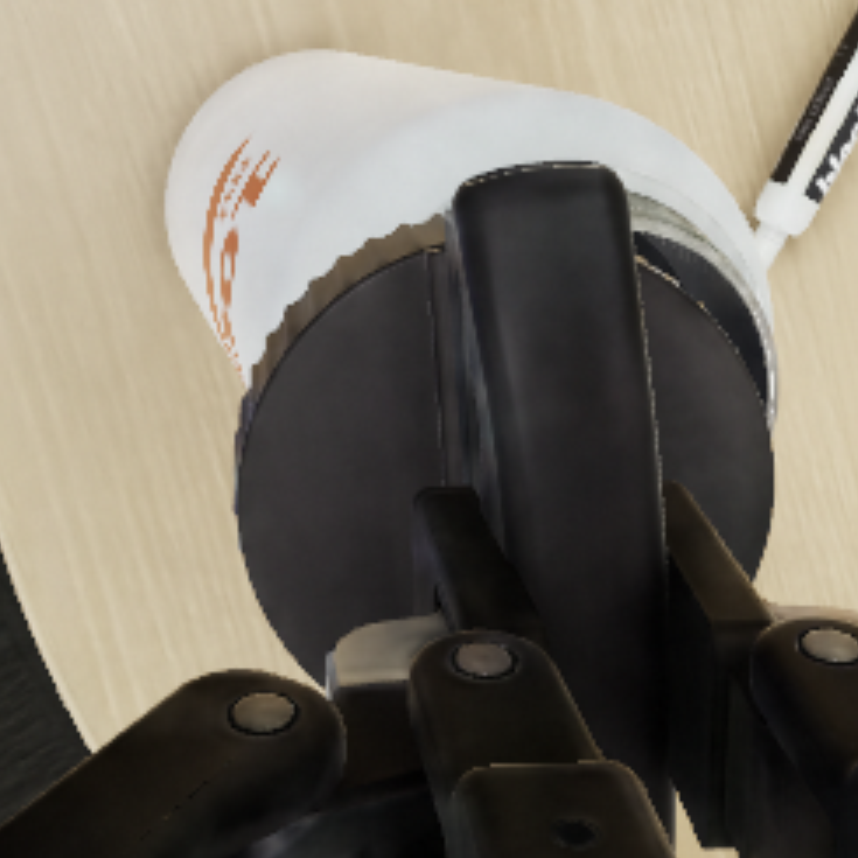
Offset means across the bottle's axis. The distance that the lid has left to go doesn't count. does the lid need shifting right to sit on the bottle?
yes
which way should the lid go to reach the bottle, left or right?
right
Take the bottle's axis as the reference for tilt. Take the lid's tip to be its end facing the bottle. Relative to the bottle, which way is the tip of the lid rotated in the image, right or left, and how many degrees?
Right, 8 degrees
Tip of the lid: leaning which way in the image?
Right
